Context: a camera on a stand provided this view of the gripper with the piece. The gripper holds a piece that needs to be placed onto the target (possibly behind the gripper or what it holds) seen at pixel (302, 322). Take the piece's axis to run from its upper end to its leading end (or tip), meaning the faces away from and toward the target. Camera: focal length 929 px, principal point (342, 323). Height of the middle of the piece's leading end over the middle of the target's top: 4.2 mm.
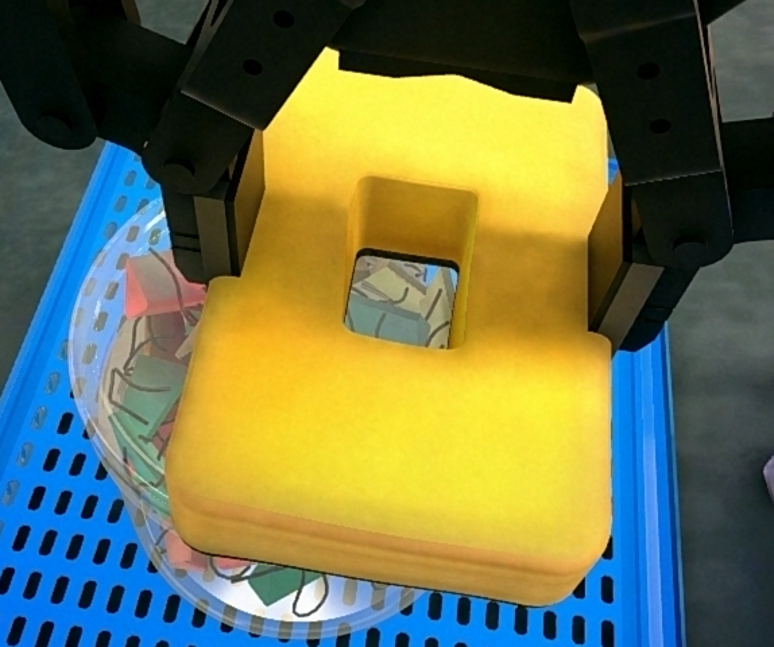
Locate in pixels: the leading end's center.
(404, 327)

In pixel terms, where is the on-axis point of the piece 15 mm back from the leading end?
(412, 283)

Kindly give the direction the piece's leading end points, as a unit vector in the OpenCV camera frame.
[-0.05, 0.58, 0.82]

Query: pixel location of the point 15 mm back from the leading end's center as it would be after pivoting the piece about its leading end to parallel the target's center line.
(411, 284)

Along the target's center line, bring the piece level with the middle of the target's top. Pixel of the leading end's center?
(403, 338)

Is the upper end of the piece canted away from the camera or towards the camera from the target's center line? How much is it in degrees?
2 degrees away

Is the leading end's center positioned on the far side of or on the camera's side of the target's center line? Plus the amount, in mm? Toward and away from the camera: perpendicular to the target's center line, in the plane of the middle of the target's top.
2.4 mm to the camera's side

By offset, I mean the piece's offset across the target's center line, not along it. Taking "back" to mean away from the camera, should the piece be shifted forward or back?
back

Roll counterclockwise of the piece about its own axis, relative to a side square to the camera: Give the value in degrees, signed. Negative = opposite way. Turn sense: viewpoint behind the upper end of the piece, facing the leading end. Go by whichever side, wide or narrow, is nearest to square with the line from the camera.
2

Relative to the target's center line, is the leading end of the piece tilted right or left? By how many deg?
1 degree left
